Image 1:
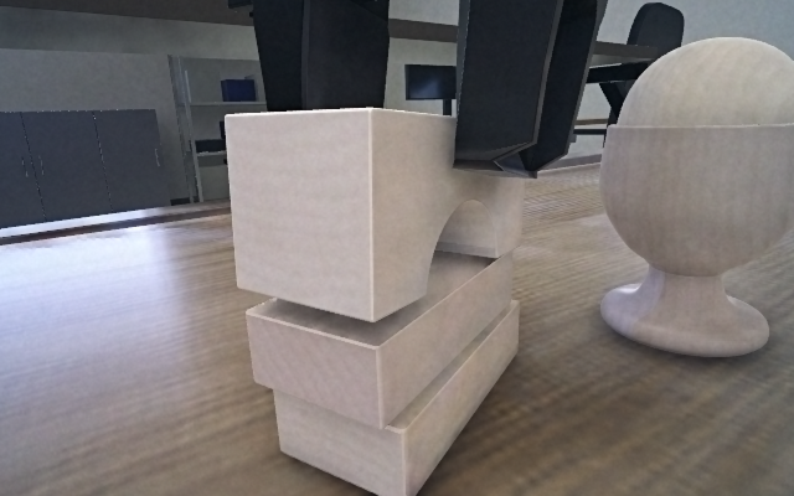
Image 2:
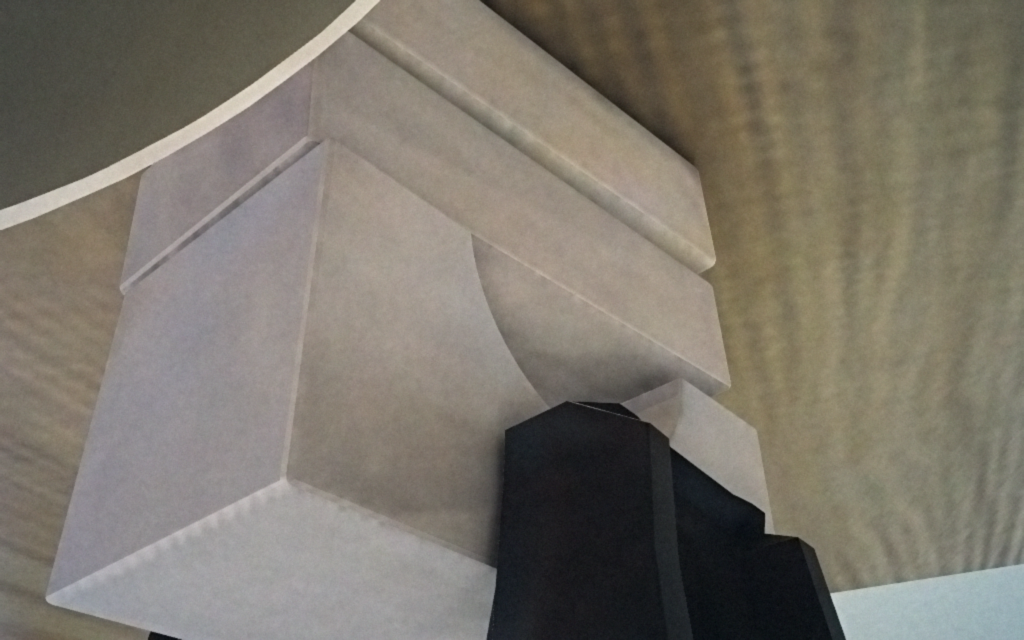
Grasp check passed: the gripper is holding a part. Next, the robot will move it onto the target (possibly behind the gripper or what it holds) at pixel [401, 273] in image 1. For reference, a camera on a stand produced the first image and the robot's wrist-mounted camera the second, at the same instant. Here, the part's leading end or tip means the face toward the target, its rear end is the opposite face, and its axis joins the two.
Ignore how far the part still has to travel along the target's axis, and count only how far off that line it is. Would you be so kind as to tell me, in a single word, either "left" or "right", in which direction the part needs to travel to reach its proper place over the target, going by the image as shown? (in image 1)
left

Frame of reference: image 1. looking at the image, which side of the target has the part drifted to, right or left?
right

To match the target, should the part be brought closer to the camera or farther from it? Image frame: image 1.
Farther

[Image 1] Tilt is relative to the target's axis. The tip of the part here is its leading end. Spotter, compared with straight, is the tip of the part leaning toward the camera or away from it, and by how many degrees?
Toward the camera, 3°

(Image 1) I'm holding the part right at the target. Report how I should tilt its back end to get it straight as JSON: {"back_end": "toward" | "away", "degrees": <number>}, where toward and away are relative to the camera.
{"back_end": "toward", "degrees": 3}

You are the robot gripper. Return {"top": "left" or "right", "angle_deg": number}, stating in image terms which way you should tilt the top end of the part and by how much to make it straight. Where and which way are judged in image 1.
{"top": "left", "angle_deg": 2}
